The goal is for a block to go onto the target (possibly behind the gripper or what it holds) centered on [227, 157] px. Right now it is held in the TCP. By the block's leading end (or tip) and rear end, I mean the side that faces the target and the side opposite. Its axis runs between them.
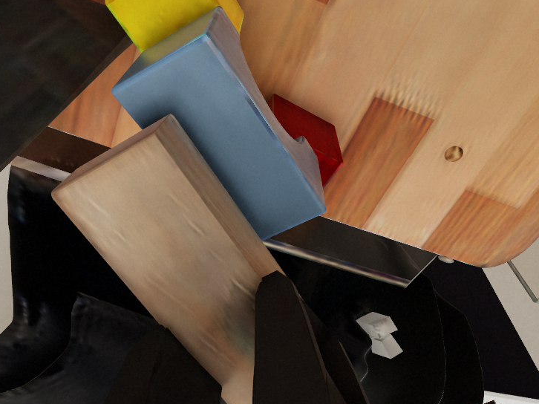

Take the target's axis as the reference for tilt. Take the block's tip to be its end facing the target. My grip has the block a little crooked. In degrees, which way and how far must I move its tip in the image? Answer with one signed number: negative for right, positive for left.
3.8°
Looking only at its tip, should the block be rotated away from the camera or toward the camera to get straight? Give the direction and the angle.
Toward the camera, 9.2°
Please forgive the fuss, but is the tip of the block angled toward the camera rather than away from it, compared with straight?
No
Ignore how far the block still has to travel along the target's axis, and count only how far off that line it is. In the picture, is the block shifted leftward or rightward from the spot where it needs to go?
It's shifted rightward.
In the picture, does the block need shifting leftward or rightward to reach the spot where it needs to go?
It needs shifting leftward.
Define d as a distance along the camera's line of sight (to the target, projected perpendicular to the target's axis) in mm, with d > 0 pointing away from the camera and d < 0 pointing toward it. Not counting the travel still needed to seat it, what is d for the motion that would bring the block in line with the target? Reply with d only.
-29.2
